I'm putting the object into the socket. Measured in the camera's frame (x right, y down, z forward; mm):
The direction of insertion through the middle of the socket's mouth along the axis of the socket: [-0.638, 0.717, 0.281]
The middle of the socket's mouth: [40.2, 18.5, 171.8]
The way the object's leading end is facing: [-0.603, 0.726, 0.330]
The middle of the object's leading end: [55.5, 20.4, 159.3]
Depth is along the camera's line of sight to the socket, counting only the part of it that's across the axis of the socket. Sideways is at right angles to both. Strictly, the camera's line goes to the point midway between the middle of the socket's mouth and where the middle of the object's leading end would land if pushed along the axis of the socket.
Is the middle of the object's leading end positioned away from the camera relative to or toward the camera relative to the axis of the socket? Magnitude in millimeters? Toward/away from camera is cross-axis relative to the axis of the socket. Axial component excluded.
Toward, 5.5 mm
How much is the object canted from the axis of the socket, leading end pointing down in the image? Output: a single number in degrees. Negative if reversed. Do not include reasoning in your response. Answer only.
0.9
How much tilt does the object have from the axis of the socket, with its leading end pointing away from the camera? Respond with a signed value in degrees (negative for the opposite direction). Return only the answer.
3.4
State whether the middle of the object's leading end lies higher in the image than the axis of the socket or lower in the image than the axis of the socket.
Lower
